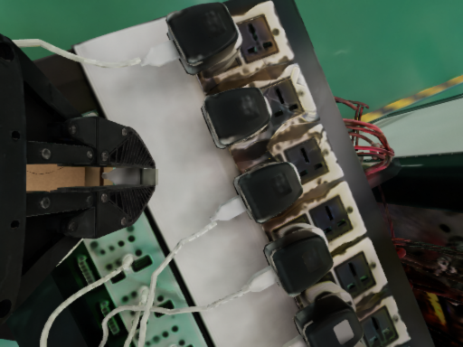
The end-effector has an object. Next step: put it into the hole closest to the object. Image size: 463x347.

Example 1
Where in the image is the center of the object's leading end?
[103, 175]
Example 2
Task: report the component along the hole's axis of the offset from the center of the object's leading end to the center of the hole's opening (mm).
4
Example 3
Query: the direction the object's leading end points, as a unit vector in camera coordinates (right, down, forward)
[-0.99, -0.02, 0.14]
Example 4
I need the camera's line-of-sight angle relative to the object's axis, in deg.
55
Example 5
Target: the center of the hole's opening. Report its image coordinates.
[101, 177]
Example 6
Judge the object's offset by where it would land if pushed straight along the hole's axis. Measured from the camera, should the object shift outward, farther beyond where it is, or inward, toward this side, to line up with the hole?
Outward
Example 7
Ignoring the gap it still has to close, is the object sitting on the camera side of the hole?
Yes
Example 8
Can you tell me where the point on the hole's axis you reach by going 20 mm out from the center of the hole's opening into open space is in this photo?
[128, 178]
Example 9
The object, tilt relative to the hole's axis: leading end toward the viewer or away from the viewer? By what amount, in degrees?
22° away
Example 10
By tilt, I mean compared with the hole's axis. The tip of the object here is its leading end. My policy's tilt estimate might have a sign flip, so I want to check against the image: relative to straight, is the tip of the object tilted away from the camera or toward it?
The tip is tilted away from the camera.
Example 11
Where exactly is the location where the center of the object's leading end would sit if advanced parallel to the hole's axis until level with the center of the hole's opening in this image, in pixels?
[98, 175]
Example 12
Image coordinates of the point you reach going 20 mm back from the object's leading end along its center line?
[128, 176]
